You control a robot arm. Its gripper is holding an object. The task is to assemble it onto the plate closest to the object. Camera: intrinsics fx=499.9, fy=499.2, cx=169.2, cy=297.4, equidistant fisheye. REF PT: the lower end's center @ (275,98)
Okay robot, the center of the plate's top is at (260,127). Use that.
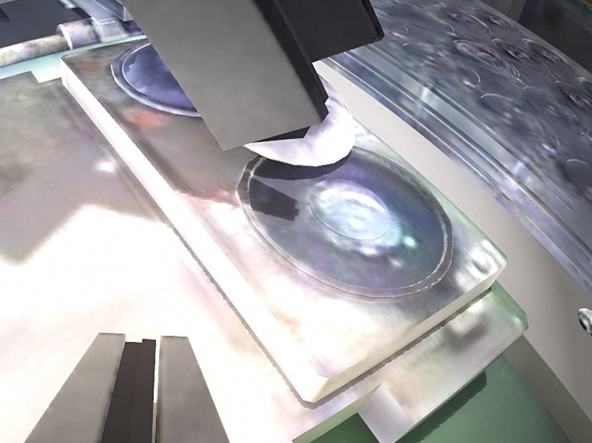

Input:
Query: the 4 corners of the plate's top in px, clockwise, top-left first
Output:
(57,53), (226,23), (514,258), (325,381)
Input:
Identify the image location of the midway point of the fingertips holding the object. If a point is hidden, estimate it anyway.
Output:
(314,80)
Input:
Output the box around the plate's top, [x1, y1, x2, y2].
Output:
[57, 23, 514, 381]
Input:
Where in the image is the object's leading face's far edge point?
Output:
(285,54)
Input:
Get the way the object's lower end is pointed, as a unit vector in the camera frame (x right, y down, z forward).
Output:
[-0.23, 0.44, 0.87]
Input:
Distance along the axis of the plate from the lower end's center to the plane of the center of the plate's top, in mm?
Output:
7.7 mm
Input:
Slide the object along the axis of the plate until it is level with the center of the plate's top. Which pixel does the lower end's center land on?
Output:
(269,123)
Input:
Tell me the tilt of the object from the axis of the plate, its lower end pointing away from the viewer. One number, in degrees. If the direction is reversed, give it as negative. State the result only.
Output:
7
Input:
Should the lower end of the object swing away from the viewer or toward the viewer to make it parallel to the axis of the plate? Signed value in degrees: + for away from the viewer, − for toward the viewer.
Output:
-7
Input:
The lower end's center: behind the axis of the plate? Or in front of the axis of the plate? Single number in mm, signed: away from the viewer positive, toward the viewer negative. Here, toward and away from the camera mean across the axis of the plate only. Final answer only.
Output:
3.1
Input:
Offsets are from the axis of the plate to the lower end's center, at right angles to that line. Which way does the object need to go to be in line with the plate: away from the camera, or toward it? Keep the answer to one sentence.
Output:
It needs to go toward the camera.
